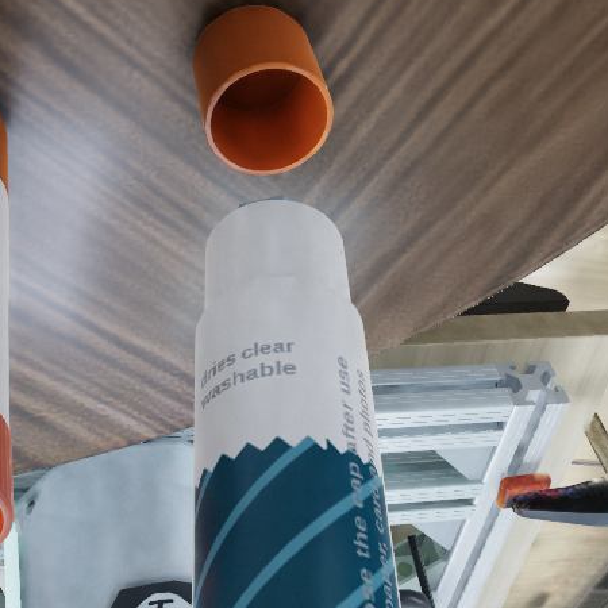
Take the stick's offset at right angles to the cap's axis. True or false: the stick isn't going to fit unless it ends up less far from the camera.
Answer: False
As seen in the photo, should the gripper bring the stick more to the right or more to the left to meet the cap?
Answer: It should bring it more to the right.
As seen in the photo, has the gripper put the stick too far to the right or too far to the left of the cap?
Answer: It has put it too far to the left.
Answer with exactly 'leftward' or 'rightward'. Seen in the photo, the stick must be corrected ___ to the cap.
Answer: rightward
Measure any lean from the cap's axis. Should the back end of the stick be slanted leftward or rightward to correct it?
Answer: It should be slanted rightward.
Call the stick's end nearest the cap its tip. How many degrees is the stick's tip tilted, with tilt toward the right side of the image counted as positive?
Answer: 8°
